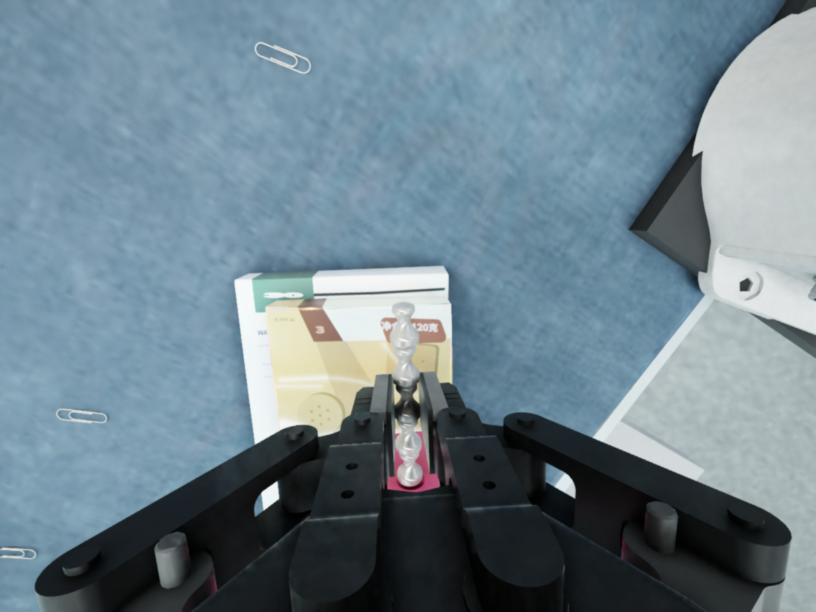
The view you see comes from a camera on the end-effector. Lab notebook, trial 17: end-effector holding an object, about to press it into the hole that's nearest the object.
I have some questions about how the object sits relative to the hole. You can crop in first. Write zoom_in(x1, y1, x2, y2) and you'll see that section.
zoom_in(320, 360, 460, 500)
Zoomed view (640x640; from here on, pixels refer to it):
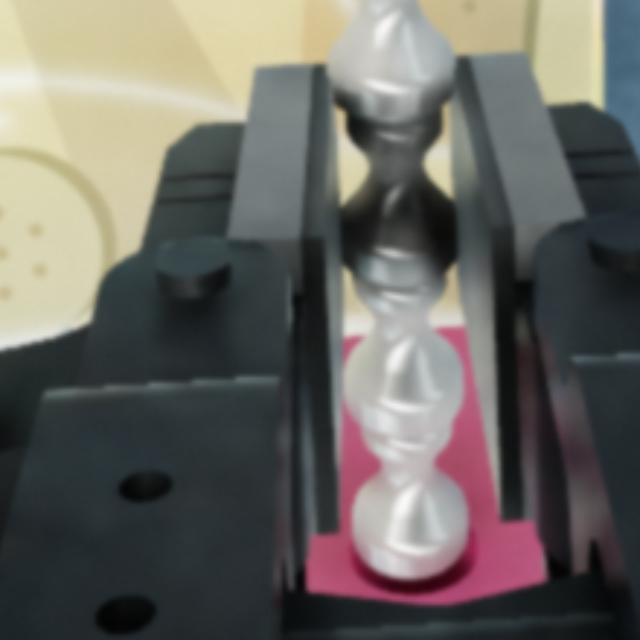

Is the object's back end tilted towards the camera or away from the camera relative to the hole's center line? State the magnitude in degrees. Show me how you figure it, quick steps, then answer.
If it were straight, the object would be seen about 52° from end-on
It's seen about 46° from end-on
Its back end leans 52 - 46 = 6° towards the camera, so its leading end points away from the camera
Answer: towards, 6 deg
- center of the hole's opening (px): (414, 549)
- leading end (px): (411, 540)
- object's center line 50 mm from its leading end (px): (393, 73)
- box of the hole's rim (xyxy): [348, 506, 479, 595]
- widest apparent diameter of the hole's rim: 131 px
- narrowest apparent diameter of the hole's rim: 88 px
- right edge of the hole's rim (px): (479, 546)
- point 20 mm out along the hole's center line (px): (407, 360)
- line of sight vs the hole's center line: 52 deg
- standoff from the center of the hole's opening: 0.8 mm
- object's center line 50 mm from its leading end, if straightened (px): (393, 45)
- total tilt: 6 deg
